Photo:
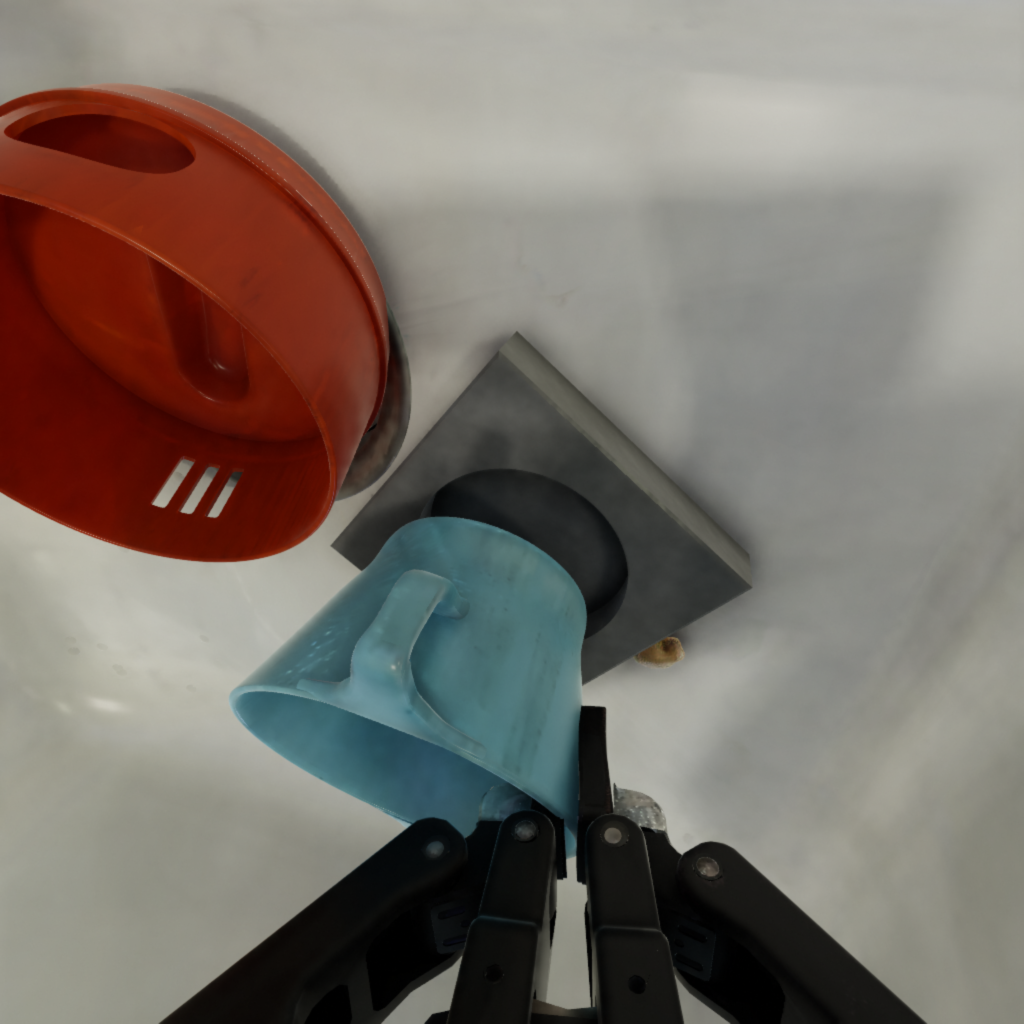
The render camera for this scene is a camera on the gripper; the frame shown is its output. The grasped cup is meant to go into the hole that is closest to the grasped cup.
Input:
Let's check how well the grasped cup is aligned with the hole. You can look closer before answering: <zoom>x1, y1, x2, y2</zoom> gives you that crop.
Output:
<zoom>240, 360, 770, 890</zoom>
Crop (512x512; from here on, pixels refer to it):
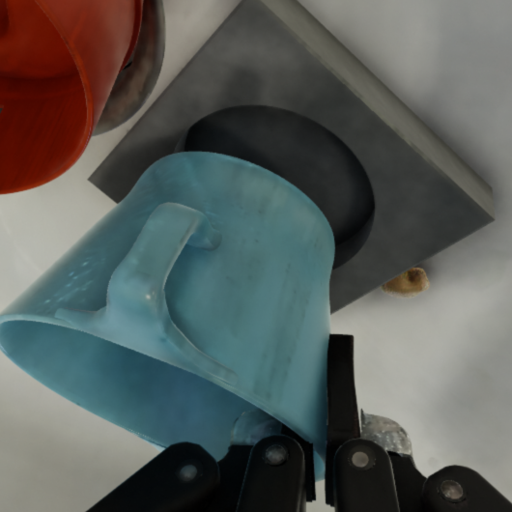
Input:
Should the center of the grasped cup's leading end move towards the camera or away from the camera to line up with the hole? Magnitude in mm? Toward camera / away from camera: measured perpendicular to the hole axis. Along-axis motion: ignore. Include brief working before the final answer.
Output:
Leading end at [238, 214], hole at [268, 199]
Gap along the axis ≈ 9.1 mm
Pushed straight in, it lands at [246, 198]
Its miss has a component of 8.5 px away from the camera
Scale that way ≈ 2.19 px/mm
Offset = 8.5 / 2.19 = 3.9 mm
Final answer: towards, 3.9 mm
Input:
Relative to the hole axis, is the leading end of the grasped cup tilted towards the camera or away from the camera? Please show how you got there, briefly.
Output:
Leading end at [238, 214]
50 mm back along its center line: [178, 354]
If it were straight, that would be at [183, 329]
The difference has a component of 32.7 px away from the camera
At about 2.16 px/mm, that's 32.7 / 2.16 = 15.1 mm
Its rear end leans asin(15.1 / 50) = 18° that way, so its leading end points towards the camera
Final answer: towards
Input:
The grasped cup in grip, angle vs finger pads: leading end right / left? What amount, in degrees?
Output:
right, 14 deg
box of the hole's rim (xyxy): [170, 105, 374, 277]
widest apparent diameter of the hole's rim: 213 px
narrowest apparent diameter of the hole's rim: 163 px
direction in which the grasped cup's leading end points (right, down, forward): [0.32, -0.73, 0.60]
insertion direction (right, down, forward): [0.26, -0.52, 0.81]
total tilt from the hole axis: 18 deg
